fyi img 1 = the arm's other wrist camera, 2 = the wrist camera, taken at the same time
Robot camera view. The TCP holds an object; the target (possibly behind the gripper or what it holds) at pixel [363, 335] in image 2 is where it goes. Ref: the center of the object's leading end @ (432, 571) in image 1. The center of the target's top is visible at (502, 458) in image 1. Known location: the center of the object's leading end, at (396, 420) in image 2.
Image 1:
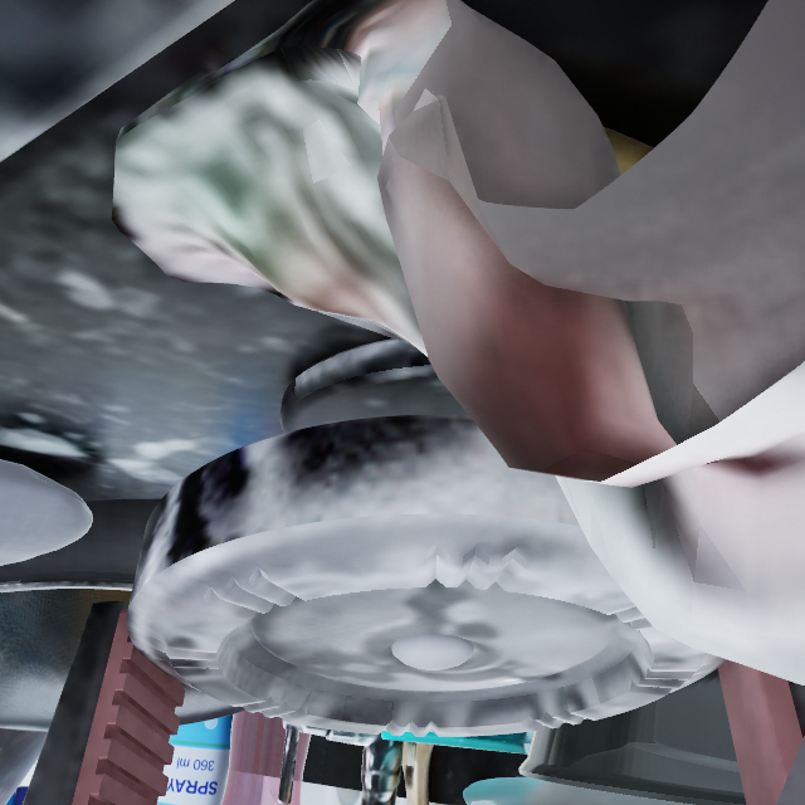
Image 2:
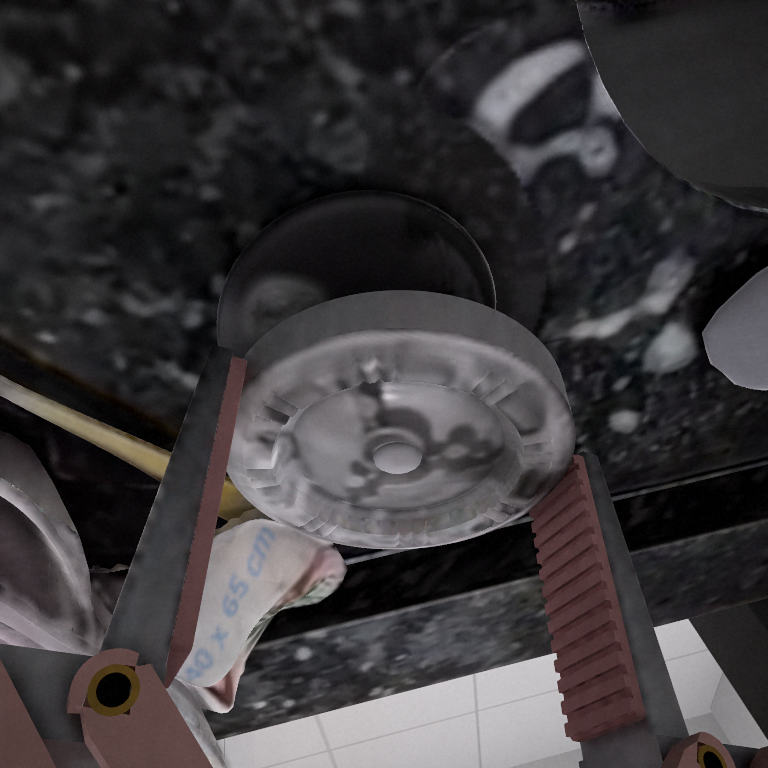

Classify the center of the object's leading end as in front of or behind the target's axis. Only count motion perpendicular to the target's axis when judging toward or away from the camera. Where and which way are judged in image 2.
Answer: behind

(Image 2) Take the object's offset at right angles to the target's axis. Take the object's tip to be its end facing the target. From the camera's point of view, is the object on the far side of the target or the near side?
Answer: The far side

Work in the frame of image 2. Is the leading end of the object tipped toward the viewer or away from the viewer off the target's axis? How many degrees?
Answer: toward, 7.2°

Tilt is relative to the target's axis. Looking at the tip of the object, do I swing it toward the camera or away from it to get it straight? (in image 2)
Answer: Away
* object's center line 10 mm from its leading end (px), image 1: (432, 642)
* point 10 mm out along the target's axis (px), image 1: (499, 521)
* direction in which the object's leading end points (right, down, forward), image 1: [0.01, -0.81, 0.58]
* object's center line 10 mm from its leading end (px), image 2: (397, 454)
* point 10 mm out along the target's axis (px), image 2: (370, 357)
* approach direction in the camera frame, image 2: [-0.20, -0.58, 0.79]
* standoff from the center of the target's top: 19.7 mm
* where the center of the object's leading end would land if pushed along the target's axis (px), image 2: (380, 373)
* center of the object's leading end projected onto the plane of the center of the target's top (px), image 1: (441, 437)

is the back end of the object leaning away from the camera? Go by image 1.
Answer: no
